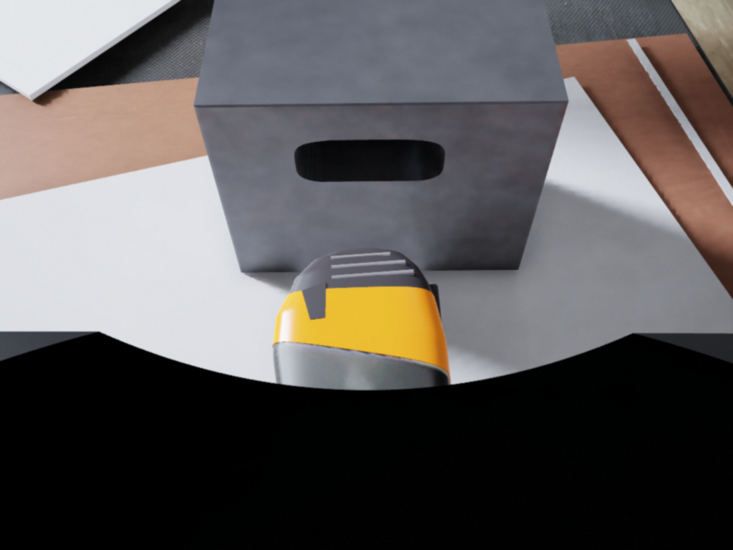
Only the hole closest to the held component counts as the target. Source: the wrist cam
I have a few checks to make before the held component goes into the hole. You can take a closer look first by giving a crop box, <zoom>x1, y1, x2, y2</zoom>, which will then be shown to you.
<zoom>220, 90, 580, 450</zoom>
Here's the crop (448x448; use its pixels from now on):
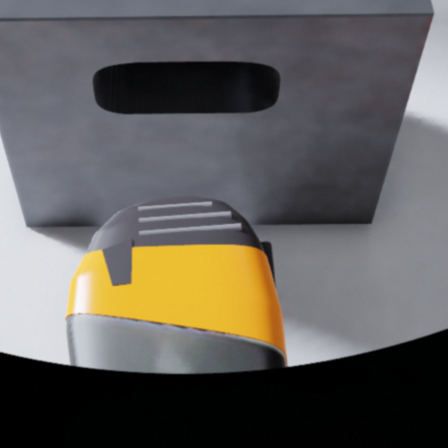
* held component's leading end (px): (173, 212)
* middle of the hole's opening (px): (186, 88)
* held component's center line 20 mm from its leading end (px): (174, 287)
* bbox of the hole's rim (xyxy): [92, 61, 279, 114]
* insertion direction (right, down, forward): [0.00, -0.83, 0.56]
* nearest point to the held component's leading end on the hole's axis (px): (187, 202)
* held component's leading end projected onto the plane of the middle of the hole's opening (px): (174, 99)

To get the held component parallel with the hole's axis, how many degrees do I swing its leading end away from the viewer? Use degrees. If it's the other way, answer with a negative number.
-1.1

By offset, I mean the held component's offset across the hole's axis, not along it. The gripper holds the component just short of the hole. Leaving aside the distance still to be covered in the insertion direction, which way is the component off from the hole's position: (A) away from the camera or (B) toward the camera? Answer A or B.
A

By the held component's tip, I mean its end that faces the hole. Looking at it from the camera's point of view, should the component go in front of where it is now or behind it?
front

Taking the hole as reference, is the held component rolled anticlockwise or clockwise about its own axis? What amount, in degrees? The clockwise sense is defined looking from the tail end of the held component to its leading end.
anticlockwise, 8.0 deg

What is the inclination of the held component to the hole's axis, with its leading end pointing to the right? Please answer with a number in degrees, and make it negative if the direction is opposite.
-0.7

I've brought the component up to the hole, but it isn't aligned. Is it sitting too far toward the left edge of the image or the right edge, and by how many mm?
The left edge, 3.1 mm

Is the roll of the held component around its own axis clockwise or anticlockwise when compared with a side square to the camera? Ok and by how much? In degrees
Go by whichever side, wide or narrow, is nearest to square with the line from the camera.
anticlockwise, 8.7 deg
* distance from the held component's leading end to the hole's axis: 5.0 mm
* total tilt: 1.3 deg
